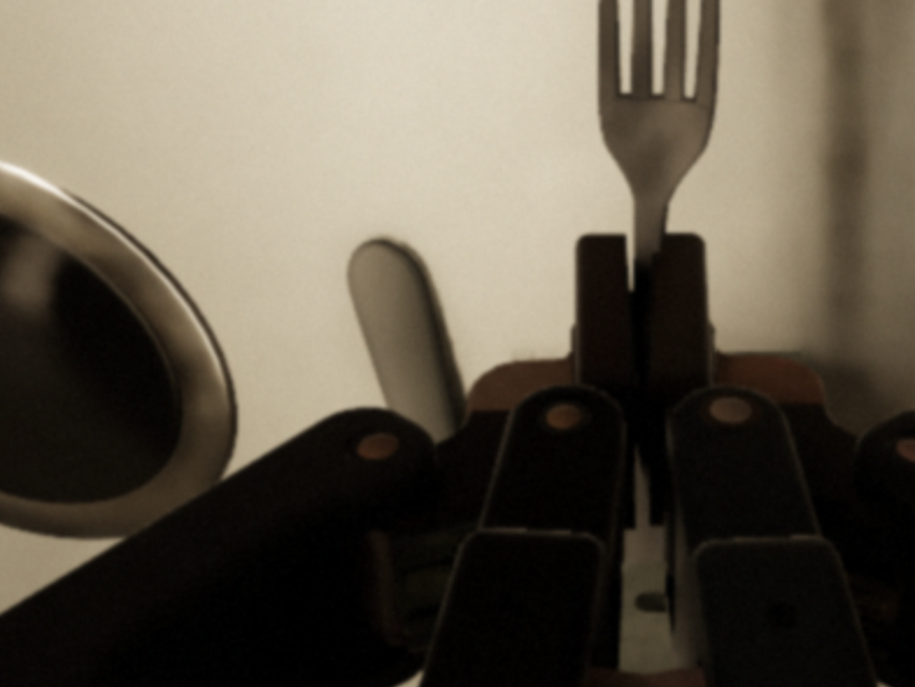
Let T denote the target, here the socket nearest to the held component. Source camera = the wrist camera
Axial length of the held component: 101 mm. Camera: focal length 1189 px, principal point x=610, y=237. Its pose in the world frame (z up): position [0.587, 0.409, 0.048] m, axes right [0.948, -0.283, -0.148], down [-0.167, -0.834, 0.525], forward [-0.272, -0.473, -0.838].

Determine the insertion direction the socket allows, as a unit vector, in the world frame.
[-0.13, -0.99, 0.00]

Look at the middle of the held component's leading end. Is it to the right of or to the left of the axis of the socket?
left

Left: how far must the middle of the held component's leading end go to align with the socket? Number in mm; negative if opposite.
-1.0

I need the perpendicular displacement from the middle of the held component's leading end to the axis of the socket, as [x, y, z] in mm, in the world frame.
[0.2, 0.0, -2.9]

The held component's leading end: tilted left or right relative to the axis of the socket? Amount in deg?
left, 9.5 deg

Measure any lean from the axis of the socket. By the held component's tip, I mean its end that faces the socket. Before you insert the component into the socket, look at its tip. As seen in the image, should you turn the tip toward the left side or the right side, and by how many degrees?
The right side, 9.5 degrees

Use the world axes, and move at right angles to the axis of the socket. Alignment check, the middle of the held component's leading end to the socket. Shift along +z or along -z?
-z

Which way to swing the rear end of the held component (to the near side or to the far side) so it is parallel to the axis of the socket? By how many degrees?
near side, 2.4 deg

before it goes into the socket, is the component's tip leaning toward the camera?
yes

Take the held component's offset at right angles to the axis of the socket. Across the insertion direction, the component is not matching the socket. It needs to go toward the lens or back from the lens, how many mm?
Back from the lens, 2.7 mm.
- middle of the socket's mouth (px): x=658, y=602
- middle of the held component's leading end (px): x=644, y=561
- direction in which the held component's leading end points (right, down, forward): [0.00, 0.89, 0.46]
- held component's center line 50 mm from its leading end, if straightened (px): x=589, y=289
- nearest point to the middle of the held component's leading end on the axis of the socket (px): x=648, y=547
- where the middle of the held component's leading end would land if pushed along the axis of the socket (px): x=655, y=616
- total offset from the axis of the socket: 2.9 mm
